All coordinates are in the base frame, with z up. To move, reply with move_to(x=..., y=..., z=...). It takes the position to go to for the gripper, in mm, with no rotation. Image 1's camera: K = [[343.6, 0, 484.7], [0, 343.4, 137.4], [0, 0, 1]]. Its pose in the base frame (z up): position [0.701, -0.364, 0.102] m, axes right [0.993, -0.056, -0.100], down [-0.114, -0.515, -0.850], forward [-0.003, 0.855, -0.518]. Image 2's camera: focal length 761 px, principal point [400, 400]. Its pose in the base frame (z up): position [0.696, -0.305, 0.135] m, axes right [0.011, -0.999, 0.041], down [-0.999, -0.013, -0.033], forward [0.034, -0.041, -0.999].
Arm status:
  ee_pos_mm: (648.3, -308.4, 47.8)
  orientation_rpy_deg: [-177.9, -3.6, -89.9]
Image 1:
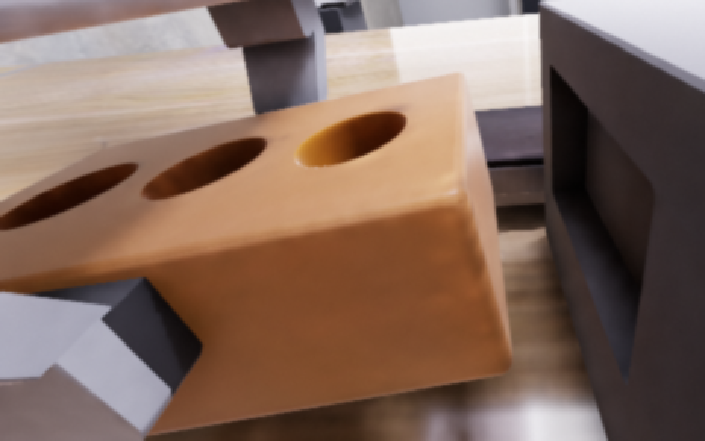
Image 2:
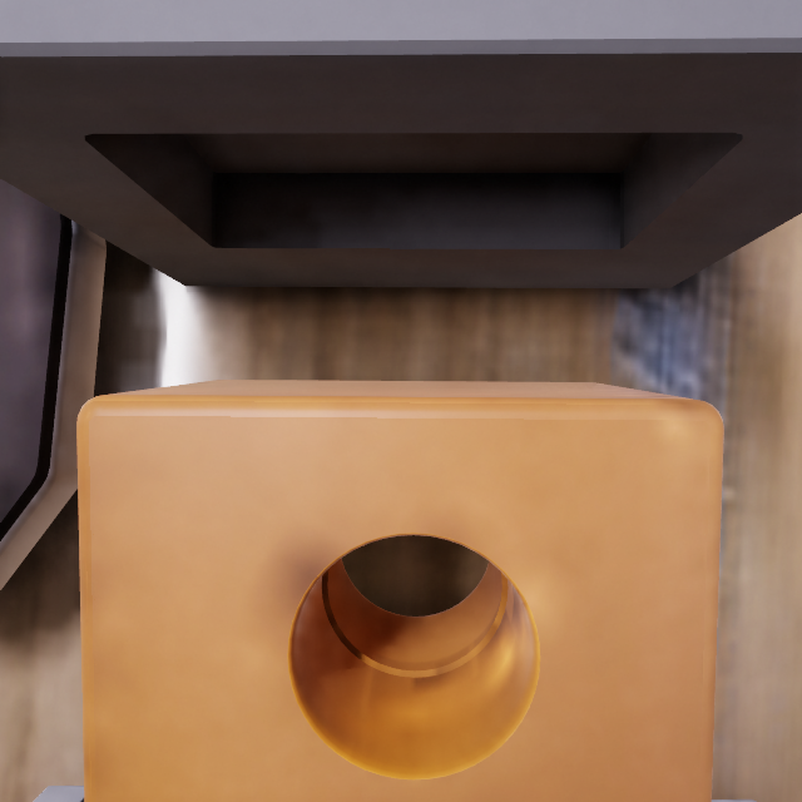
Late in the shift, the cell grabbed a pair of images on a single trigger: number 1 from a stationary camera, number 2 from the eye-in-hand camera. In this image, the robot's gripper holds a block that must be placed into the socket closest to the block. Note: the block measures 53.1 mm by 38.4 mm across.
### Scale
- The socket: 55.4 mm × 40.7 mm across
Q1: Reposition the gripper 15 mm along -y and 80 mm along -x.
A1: move_to(x=568.3, y=-323.4, z=47.8)

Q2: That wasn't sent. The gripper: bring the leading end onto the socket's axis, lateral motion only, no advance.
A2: move_to(x=648.3, y=-309.4, z=45.6)
